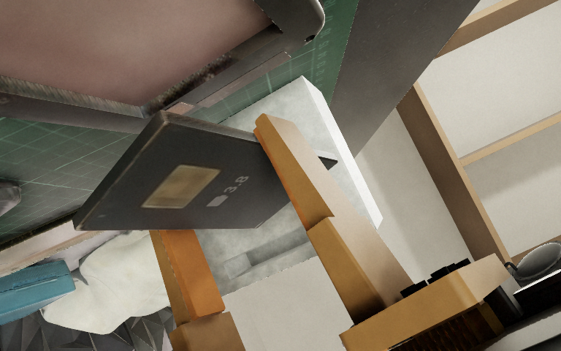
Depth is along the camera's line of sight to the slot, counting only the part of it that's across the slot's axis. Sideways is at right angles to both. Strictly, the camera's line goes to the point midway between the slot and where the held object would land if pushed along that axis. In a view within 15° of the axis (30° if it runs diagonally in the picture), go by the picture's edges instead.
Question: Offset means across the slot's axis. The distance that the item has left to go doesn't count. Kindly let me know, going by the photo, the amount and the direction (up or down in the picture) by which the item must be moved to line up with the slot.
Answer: Down, 18 mm
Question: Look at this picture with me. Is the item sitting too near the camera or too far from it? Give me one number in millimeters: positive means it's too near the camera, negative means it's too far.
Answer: +23 mm
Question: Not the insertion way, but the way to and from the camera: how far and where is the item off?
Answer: 23 mm too close to the camera
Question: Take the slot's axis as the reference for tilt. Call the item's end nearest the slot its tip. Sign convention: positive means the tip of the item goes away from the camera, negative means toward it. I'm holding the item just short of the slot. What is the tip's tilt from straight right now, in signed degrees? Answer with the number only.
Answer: -17
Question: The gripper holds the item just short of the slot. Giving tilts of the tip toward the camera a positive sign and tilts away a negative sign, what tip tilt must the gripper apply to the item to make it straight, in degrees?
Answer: -17°
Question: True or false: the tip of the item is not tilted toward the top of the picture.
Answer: True
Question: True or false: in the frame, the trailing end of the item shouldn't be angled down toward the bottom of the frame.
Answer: False
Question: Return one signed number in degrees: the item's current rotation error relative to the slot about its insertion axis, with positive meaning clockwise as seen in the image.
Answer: -9
